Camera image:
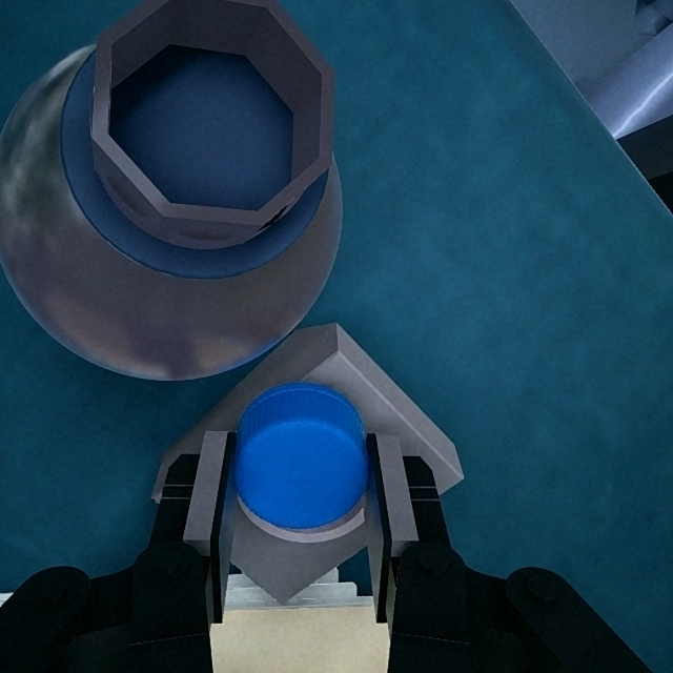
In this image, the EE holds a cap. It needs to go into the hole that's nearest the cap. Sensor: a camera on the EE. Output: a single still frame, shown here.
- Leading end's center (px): (300, 437)
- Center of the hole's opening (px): (308, 484)
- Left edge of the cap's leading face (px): (236, 437)
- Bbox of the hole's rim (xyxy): [246, 432, 370, 533]
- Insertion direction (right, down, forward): [-0.03, -0.43, 0.90]
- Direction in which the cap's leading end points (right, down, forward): [-0.05, -0.43, 0.90]
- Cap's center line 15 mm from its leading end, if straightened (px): (300, 474)
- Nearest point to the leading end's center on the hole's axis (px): (308, 494)
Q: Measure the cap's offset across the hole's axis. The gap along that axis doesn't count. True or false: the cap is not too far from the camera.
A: True
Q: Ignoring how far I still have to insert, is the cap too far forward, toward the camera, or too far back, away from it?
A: It's too far forward.
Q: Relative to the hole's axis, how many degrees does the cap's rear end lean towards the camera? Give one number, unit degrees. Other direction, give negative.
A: 0
